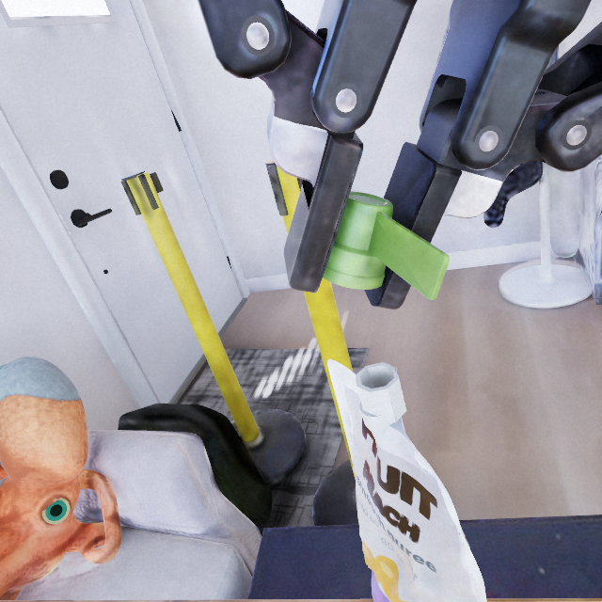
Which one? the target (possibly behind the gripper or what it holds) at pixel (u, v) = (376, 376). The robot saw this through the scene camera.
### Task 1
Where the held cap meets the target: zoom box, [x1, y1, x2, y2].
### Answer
[230, 150, 520, 440]
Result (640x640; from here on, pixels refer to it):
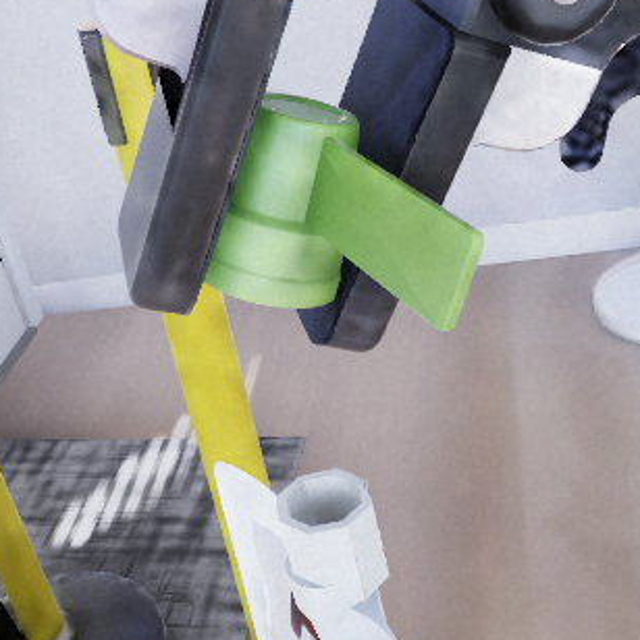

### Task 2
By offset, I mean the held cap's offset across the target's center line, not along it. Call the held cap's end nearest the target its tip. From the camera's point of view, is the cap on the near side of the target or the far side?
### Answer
The far side.

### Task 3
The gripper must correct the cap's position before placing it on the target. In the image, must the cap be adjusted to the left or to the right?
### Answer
To the right

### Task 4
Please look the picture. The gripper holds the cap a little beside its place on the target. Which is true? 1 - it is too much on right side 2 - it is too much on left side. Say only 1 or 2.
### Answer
2

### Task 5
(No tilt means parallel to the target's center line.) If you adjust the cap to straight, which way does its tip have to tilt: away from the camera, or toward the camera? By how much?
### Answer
Away from the camera, 3 degrees

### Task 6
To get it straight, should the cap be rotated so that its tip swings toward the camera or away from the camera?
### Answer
Away from the camera

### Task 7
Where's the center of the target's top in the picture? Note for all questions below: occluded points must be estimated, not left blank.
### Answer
(323, 499)

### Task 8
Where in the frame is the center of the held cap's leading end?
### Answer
(260, 276)

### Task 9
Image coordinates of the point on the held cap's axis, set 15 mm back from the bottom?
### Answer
(290, 151)

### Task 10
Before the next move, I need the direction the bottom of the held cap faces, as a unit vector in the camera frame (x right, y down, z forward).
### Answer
[-0.17, 0.89, 0.42]

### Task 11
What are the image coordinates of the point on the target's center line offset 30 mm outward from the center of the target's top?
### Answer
(271, 292)

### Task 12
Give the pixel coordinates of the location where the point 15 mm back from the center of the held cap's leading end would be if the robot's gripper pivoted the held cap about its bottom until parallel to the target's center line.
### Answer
(230, 156)

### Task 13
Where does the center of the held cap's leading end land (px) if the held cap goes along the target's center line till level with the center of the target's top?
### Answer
(312, 481)
